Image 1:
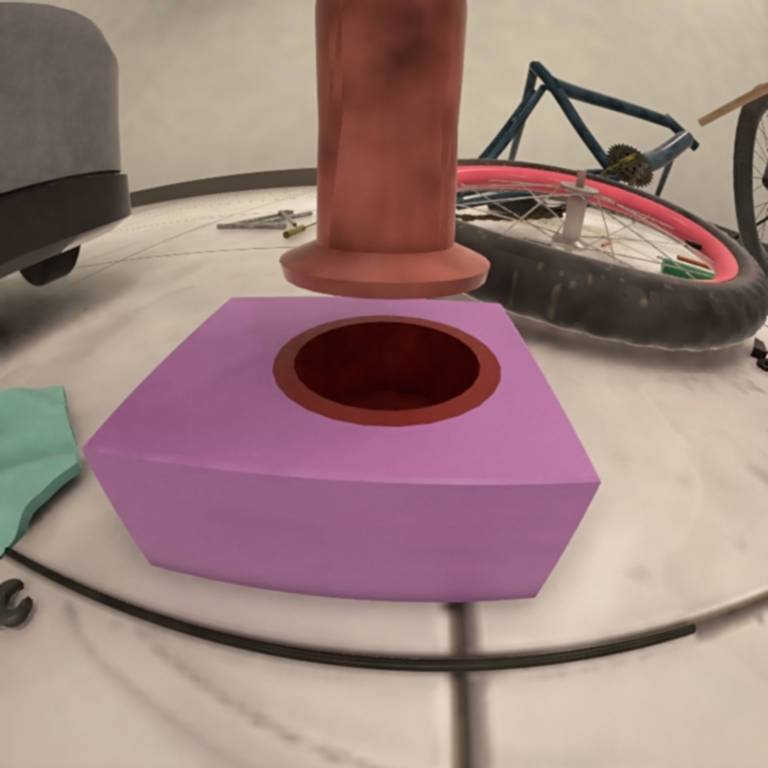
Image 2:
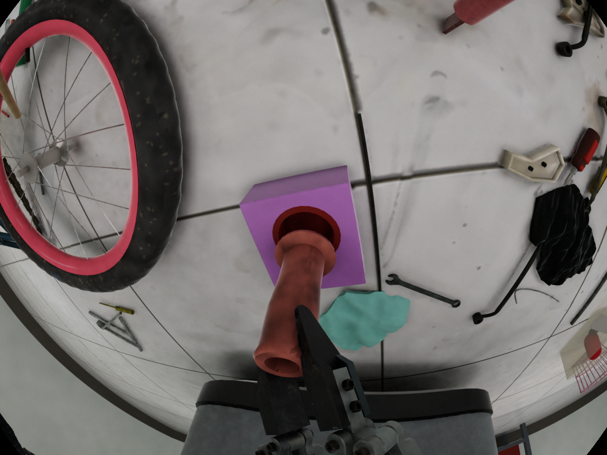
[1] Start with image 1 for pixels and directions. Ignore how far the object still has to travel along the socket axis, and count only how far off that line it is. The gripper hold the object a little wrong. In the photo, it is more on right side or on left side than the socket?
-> Left side

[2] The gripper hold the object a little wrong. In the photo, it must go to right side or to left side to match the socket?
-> Right side

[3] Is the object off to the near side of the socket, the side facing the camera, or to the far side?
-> near

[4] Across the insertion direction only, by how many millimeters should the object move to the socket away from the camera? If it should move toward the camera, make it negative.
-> +1.9 mm
